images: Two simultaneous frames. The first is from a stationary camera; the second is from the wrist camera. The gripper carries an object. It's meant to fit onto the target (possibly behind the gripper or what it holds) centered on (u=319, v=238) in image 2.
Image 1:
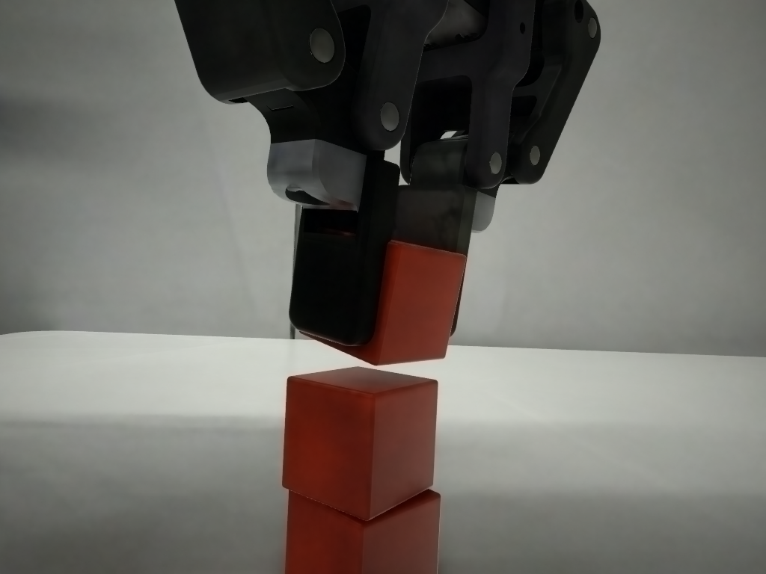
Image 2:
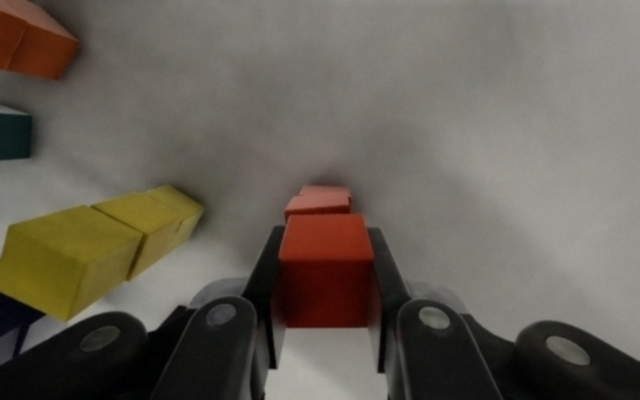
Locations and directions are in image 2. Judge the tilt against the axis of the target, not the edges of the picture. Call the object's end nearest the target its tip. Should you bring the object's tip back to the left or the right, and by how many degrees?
The right, 2°
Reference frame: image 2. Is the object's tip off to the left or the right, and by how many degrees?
The left, 2°
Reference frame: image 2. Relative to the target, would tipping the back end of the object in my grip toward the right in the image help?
No
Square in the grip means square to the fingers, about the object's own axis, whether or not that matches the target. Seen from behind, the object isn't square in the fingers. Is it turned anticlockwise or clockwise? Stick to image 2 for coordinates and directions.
anticlockwise
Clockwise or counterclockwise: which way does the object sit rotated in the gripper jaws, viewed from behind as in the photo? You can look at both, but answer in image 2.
Counterclockwise
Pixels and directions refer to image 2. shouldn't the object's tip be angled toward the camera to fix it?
no
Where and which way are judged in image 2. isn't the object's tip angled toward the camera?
yes
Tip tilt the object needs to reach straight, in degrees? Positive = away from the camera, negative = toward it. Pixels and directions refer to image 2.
+10°
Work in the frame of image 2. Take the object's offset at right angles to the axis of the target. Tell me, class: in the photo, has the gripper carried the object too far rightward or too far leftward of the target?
It has carried it too far rightward.
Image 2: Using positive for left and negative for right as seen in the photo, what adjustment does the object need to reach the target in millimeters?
+2.8 mm
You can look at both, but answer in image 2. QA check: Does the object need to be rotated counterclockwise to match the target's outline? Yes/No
Yes
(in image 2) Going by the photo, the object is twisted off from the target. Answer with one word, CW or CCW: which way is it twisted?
CW
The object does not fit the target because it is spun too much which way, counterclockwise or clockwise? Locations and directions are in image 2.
clockwise
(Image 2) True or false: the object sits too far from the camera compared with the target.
False
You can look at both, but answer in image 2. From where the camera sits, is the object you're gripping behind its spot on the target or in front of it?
In front
